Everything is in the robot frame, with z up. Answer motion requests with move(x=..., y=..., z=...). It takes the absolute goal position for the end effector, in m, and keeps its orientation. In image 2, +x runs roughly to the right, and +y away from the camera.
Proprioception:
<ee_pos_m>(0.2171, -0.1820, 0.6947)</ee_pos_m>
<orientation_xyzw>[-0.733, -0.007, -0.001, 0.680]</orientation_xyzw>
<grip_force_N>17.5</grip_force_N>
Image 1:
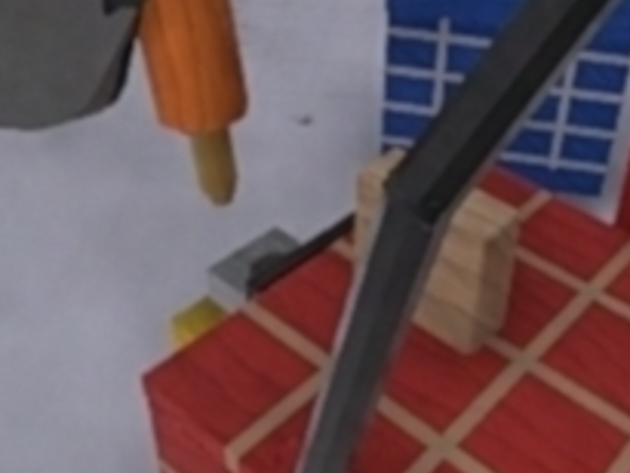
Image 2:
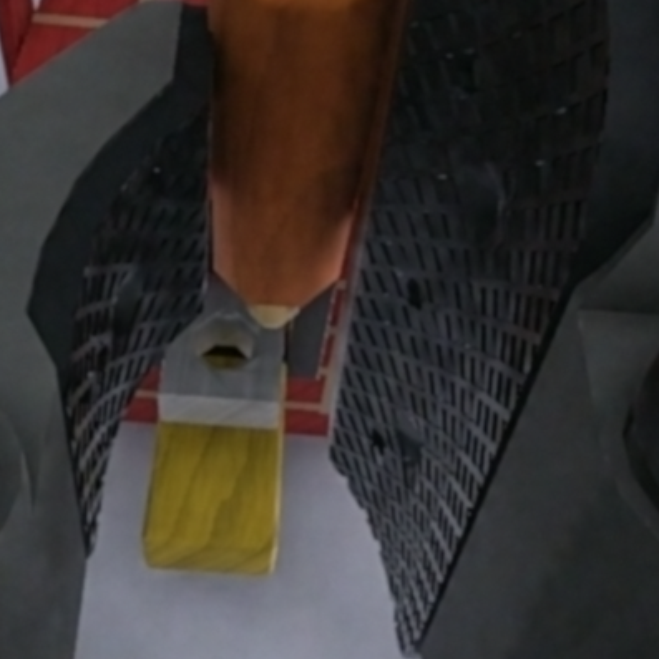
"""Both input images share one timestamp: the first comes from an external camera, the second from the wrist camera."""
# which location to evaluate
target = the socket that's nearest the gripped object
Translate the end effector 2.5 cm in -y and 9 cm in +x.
move(x=0.3071, y=-0.2070, z=0.6947)

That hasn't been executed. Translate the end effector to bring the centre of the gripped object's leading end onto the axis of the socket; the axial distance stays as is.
move(x=0.2114, y=-0.1764, z=0.6947)

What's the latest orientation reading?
[-0.733, -0.007, -0.001, 0.680]
